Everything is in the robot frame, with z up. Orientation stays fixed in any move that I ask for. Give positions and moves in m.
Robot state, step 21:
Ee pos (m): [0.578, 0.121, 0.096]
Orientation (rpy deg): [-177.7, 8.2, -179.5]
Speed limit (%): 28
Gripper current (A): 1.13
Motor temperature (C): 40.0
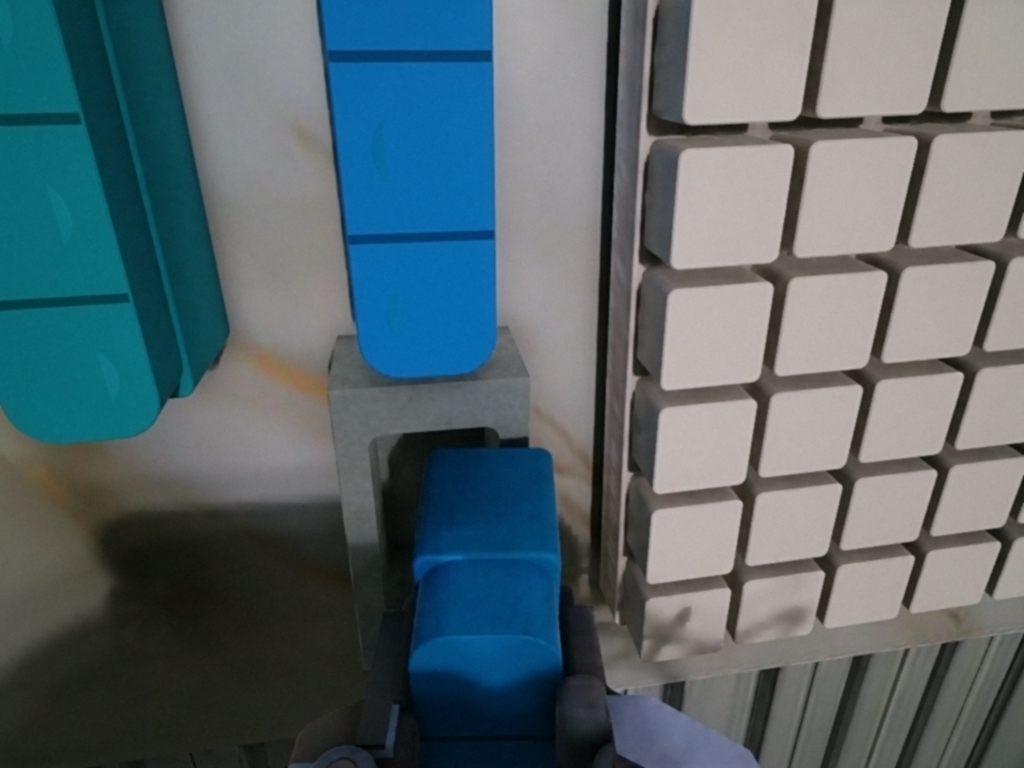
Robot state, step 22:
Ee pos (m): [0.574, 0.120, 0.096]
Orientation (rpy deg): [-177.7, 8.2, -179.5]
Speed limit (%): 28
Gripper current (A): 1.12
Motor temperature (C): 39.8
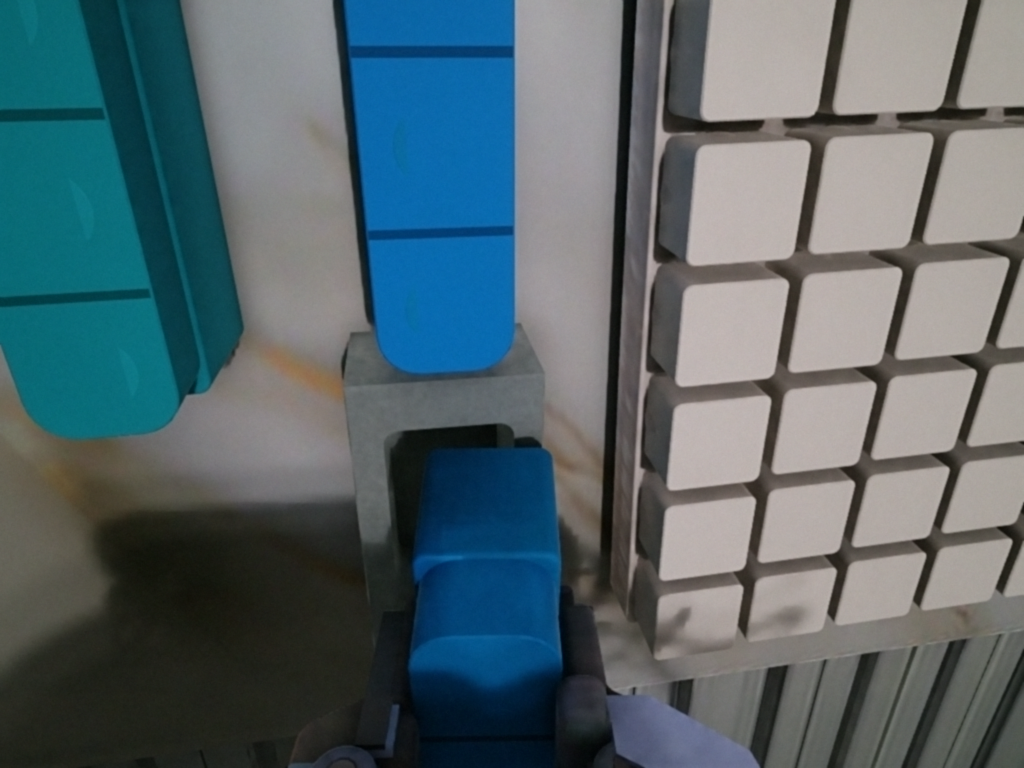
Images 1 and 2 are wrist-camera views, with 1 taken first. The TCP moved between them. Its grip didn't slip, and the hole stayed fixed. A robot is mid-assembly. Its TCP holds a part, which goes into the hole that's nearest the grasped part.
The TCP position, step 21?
[0.578, 0.121, 0.096]
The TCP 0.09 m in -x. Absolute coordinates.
[0.484, 0.120, 0.096]
